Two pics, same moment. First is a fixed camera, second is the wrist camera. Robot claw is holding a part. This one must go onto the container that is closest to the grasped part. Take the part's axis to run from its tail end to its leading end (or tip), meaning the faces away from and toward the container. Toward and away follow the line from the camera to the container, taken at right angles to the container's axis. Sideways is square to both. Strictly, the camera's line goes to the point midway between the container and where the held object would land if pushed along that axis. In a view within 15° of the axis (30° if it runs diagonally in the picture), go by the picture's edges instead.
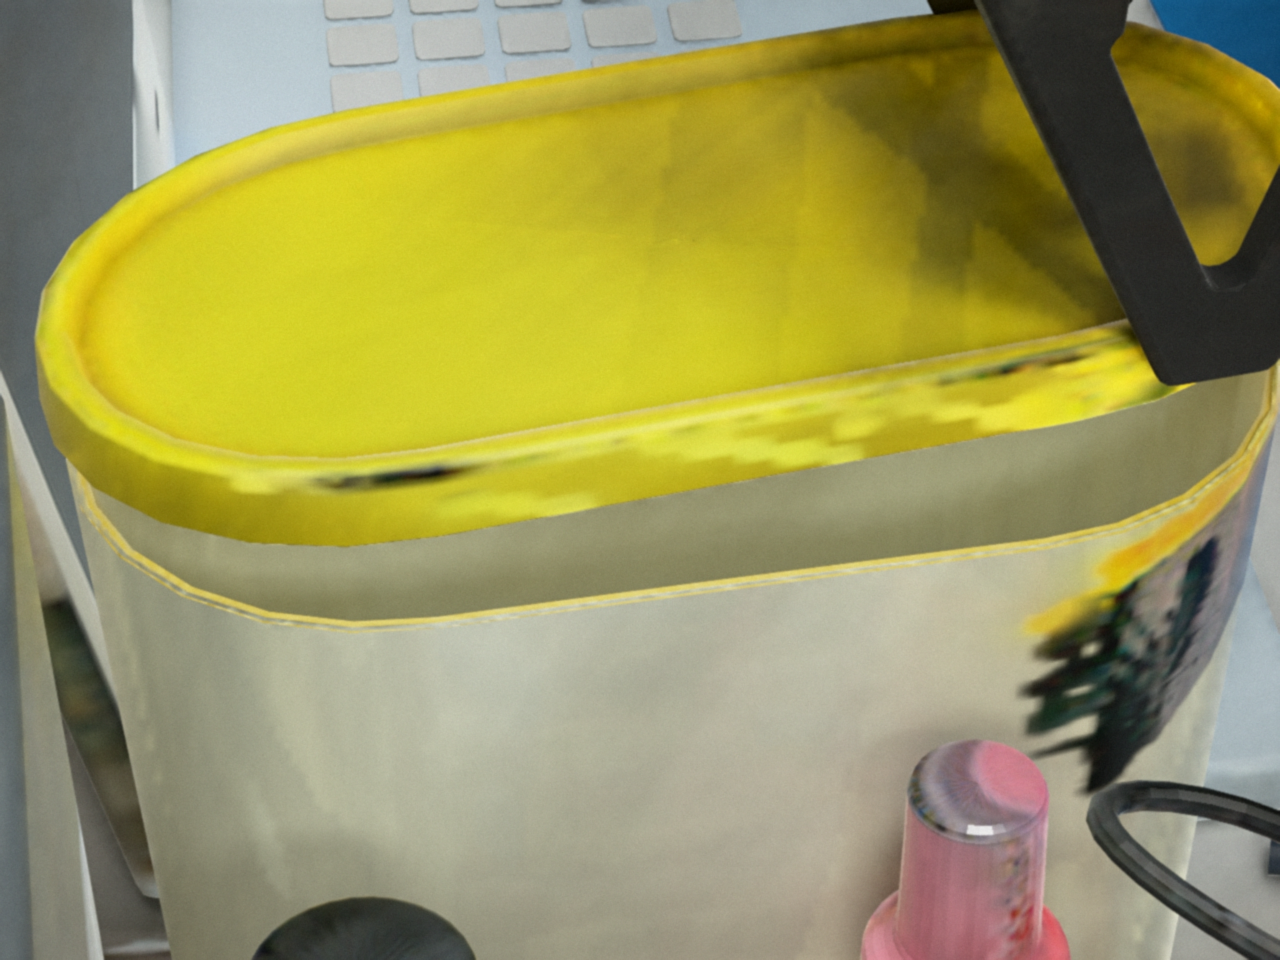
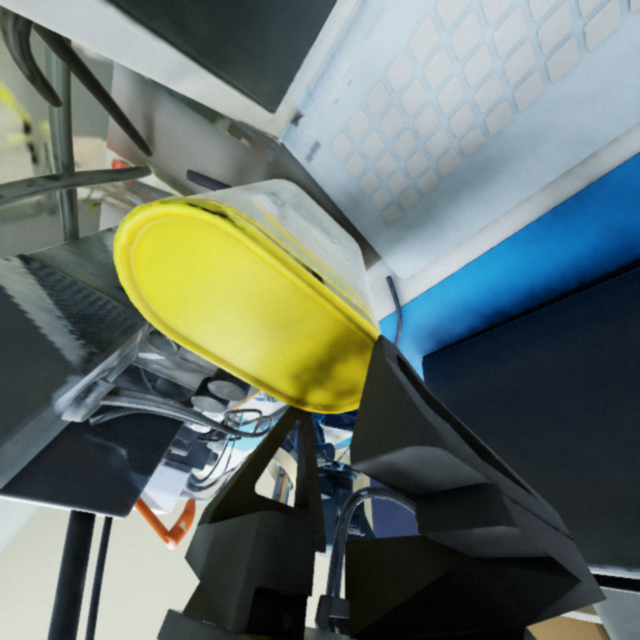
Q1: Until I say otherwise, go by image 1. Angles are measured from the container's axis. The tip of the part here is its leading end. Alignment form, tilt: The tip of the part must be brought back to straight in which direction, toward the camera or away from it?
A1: The tip must be brought back 4.0° away from the camera.
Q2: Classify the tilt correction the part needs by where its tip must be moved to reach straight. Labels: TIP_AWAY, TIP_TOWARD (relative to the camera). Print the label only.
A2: TIP_AWAY
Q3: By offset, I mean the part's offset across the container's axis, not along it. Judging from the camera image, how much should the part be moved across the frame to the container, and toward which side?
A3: 0.9 mm toward the left
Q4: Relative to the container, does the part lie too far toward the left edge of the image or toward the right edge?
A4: It lies too far toward the right edge.
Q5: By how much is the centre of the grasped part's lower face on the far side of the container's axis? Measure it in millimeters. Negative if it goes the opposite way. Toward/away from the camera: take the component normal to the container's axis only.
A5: -0.9
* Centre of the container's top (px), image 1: (679, 381)
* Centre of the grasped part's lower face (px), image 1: (686, 292)
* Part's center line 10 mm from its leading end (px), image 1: (680, 226)
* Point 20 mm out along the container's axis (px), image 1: (679, 258)
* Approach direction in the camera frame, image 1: [0.01, 0.77, 0.64]
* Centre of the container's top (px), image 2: (278, 312)
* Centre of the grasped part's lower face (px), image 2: (271, 328)
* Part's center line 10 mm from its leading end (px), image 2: (266, 339)
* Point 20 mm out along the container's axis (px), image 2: (268, 332)
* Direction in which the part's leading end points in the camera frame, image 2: [0.10, -0.56, 0.82]
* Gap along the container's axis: 15.2 mm
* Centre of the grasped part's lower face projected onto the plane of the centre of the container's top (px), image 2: (278, 313)
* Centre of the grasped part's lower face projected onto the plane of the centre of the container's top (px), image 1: (686, 385)
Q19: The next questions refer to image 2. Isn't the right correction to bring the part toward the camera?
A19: Yes
